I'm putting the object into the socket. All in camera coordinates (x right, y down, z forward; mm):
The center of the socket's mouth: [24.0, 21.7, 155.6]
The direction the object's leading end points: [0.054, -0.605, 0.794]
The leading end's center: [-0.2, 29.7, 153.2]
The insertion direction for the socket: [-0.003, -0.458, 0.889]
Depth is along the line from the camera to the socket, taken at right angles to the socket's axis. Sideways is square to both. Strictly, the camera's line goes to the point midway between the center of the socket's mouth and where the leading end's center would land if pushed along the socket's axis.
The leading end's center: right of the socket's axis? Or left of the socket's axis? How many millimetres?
24.8 mm left
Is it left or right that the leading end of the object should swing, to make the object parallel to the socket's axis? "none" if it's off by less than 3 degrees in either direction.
Left
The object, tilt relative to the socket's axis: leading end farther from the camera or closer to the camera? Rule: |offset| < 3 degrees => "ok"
Closer
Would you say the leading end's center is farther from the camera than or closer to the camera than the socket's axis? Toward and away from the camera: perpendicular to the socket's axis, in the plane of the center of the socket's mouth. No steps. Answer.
Farther
